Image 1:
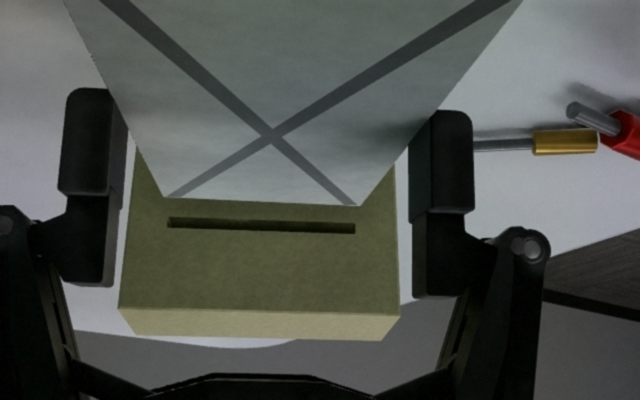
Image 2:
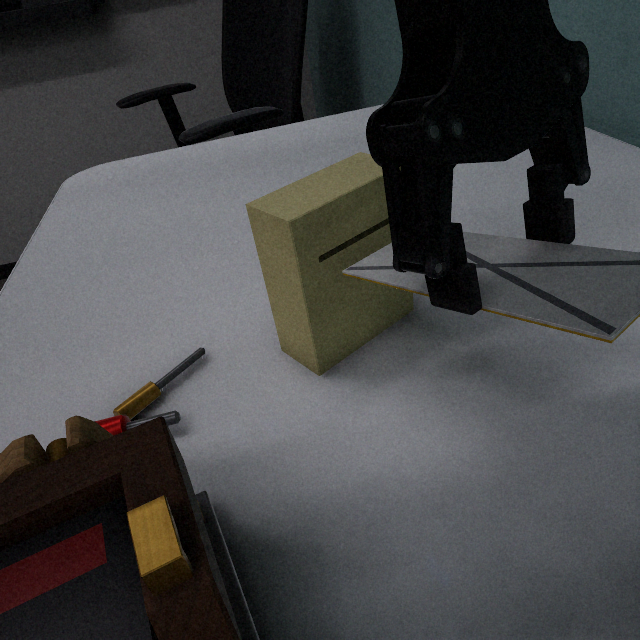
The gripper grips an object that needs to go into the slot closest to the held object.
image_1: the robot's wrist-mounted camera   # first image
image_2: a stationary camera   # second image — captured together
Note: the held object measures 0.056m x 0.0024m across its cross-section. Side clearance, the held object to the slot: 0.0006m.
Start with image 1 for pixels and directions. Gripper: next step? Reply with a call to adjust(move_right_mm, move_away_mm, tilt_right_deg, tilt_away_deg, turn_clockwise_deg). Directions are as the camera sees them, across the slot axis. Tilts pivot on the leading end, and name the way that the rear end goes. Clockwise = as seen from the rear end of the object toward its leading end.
adjust(0.0, -2.0, -1, 11, 0)
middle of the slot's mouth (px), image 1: (262, 225)
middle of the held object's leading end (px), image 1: (263, 197)
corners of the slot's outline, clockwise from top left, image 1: (167, 216), (355, 223), (355, 234), (166, 227)
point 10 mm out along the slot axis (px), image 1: (262, 213)
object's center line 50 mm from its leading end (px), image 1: (269, 148)
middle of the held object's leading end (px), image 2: (383, 249)
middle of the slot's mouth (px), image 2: (359, 237)
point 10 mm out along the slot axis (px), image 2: (372, 242)
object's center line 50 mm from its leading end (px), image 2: (462, 263)
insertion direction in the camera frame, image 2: [-0.65, -0.37, 0.66]
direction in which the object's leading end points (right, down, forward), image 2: [-0.60, -0.23, 0.77]
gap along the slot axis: 17 mm
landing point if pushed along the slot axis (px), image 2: (359, 240)
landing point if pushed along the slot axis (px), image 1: (262, 219)
